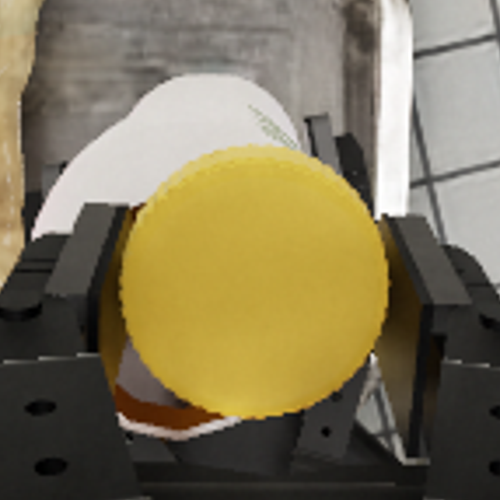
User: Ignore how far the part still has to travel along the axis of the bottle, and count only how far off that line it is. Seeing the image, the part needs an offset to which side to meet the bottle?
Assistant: The left
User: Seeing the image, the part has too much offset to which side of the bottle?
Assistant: The right
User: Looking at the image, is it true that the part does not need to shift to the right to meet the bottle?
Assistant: Yes
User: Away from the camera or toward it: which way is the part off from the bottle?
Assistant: toward
